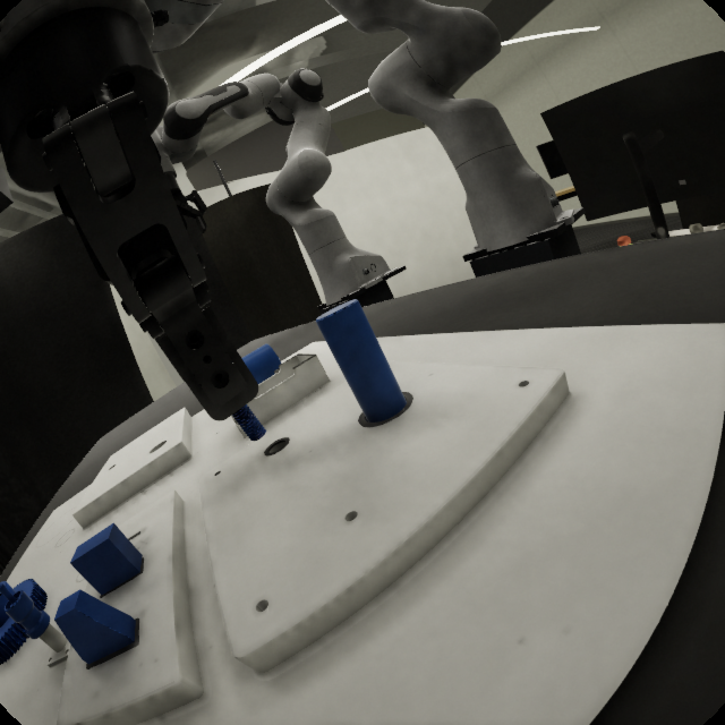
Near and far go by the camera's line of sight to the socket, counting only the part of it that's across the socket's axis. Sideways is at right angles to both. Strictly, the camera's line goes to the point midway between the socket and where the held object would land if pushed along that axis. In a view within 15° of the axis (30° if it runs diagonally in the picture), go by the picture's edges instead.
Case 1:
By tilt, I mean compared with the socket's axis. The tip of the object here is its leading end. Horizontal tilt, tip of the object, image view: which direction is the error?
Right

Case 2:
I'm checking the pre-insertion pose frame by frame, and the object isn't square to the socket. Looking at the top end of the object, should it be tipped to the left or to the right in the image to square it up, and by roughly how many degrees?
To the right, about 4.5°

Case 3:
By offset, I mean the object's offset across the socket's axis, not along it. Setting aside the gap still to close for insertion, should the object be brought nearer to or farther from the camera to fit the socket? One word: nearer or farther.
nearer

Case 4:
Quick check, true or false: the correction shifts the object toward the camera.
True

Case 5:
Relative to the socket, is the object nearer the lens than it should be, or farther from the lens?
Farther

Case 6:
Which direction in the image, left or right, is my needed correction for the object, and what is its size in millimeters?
Right, 4.0 mm

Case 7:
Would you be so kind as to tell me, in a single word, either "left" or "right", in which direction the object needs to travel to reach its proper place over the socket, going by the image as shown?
right

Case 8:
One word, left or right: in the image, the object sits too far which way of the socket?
left
